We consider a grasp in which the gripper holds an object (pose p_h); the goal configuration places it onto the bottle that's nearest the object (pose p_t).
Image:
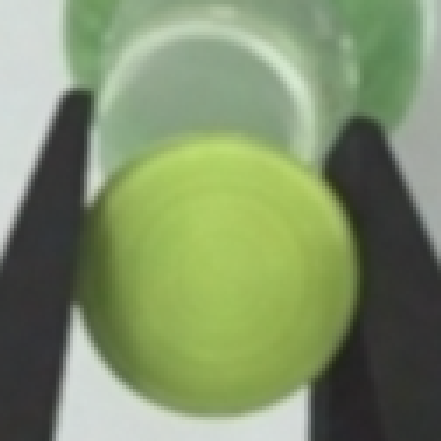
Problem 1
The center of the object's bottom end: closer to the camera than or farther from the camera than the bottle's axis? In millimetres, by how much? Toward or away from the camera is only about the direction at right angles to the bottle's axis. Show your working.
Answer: Leading end at (208, 267), bottle at (192, 159)
Gap along the axis ≈ 19.1 mm
Pushed straight on, it lands at (230, 189)
Its miss has a component of 17.1 px farther from the camera
Scale that way ≈ 6.82 px/mm
Offset = 17.1 / 6.82 = 2.5 mm
Answer: farther, 2.5 mm
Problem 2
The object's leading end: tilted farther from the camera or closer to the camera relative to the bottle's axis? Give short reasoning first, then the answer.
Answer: Leading end at (208, 267)
10 mm back along its center line: (219, 275)
If it were straight, that would be at (194, 317)
The difference has a component of 40.1 px closer to the camera
At about 7.96 px/mm, that's 40.1 / 7.96 = 5.0 mm
Its rear end leans asin(5.0 / 10) = 30° that way, so its leading end points farther from the camera
Answer: farther
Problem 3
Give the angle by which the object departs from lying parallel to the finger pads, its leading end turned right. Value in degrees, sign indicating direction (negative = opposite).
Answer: 1
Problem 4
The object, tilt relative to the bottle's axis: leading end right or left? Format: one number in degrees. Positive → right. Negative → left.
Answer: -6
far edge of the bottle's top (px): (166, 240)
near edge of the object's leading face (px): (242, 138)
